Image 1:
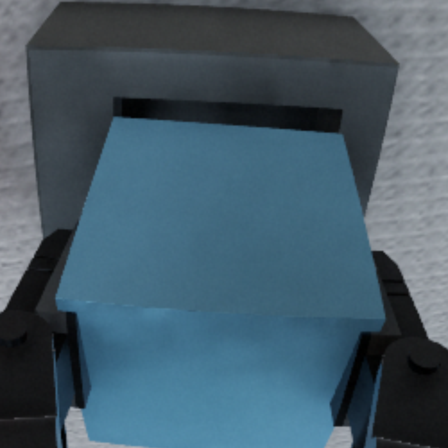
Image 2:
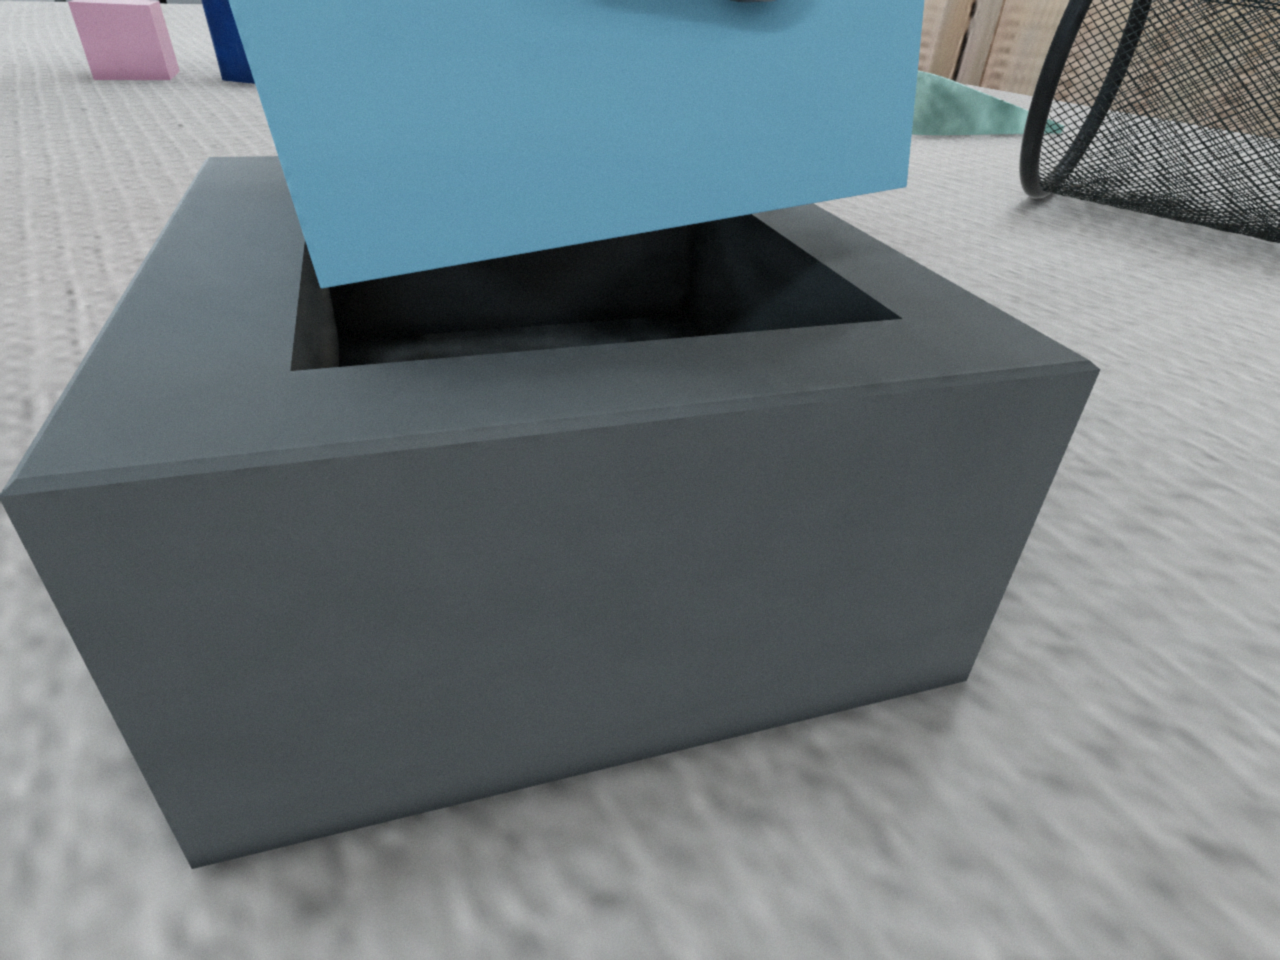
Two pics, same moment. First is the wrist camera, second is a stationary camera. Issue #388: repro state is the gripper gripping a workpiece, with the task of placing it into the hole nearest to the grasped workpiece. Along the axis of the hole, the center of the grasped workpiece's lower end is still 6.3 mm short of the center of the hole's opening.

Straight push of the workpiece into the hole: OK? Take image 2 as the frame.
Not yet. Swing the workpiece's back end 7.6° right and 3.0° towards the camera, pivoting on its leading end. Then guide it straight in.

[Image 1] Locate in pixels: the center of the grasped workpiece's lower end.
[221, 212]

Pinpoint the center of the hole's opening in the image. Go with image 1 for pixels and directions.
[221, 200]

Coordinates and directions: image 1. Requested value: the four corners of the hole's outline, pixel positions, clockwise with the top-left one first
[113, 97], [343, 107], [307, 282], [116, 277]

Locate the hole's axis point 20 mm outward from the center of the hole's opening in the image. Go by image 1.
[226, 251]

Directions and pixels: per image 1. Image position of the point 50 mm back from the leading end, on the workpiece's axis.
[211, 395]

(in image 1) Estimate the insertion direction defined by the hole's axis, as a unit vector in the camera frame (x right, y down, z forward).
[-0.01, -0.49, 0.87]

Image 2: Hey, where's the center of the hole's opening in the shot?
[562, 243]

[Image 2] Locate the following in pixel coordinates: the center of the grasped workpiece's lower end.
[568, 183]

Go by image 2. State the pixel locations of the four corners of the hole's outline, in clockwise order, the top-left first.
[310, 188], [700, 178], [906, 318], [287, 371]

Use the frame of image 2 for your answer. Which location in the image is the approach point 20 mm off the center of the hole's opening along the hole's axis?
[561, 37]

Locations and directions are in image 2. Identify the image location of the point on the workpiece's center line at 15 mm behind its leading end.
[547, 21]

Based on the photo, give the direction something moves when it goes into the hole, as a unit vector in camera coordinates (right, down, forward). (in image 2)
[-0.05, 0.82, 0.56]

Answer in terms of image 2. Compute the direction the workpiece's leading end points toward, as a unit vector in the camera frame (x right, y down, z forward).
[0.09, 0.84, 0.53]

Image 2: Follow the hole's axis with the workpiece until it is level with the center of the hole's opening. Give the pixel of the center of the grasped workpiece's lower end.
[568, 241]

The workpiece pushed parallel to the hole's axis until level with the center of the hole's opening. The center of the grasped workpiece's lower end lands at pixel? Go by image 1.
[219, 198]

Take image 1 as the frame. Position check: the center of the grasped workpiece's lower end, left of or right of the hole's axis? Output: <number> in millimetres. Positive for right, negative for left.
-0.3
